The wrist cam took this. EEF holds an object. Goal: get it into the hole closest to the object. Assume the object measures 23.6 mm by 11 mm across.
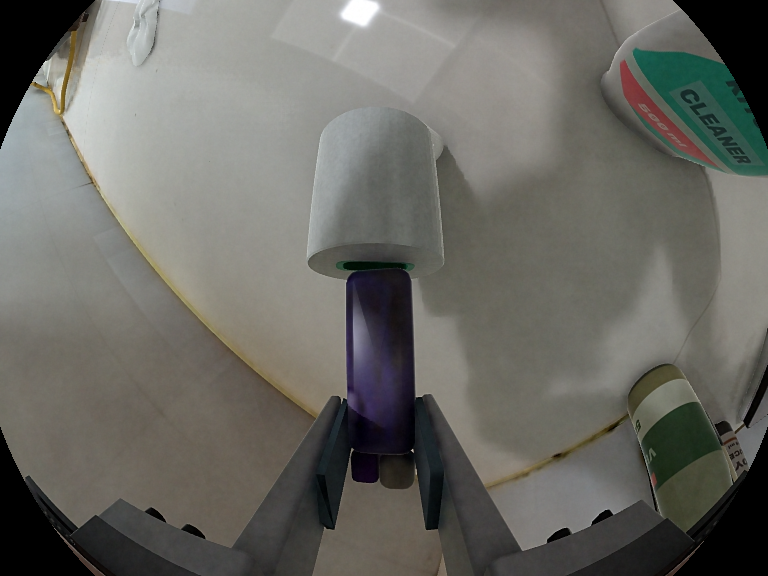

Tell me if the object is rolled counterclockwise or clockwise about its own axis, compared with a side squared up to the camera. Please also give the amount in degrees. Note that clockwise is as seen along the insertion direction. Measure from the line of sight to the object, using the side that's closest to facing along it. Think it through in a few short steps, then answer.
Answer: Across its leading end, its midline runs from [351, 272] to [406, 268]
Square to the camera, that would run from [350, 270] to [406, 269]
So it's rolled about 11° counterclockwise
Answer: 11° counterclockwise
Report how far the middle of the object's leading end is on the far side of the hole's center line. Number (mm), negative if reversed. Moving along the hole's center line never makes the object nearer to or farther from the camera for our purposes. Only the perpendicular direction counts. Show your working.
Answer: Leading end at [378, 270], hole at [375, 266]
Gap along the axis ≈ 2.2 mm
Pushed straight in, it lands at [378, 264]
Its miss has a component of 2.6 px toward the camera
Scale that way ≈ 0.75 px/mm
Offset = 2.6 / 0.75 = 3.5 mm
Answer: -3.5
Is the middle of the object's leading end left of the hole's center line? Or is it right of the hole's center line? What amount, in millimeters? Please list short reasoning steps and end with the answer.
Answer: Leading end at [378, 270], hole at [375, 266]
Gap along the axis ≈ 2.2 mm
Pushed straight in, it lands at [378, 264]
Its miss has a component of 3.5 px right
Scale that way ≈ 2.7 px/mm
Offset = 3.5 / 2.7 = 1.3 mm
Answer: 1.3 mm right
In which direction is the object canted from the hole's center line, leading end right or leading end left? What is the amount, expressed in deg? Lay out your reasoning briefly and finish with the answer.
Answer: Leading end at [378, 270]
50 mm back along its center line: [381, 410]
If it were straight, that would be at [379, 410]
The difference has a component of 2.5 px right
At about 2.88 px/mm, that's 2.5 / 2.88 = 0.9 mm
Its back end leans asin(0.9 / 50) = 1° that way, so its leading end points left
Answer: 1° left
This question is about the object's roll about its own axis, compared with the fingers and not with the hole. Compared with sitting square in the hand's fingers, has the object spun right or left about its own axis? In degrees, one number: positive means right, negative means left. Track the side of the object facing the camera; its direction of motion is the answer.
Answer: -10
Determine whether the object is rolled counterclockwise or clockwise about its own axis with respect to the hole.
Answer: Counterclockwise
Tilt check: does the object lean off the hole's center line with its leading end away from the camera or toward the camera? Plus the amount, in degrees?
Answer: 1° away
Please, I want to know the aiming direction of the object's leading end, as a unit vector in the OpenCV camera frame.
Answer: [-0.02, -0.98, 0.21]
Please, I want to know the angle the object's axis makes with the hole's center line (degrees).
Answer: 1
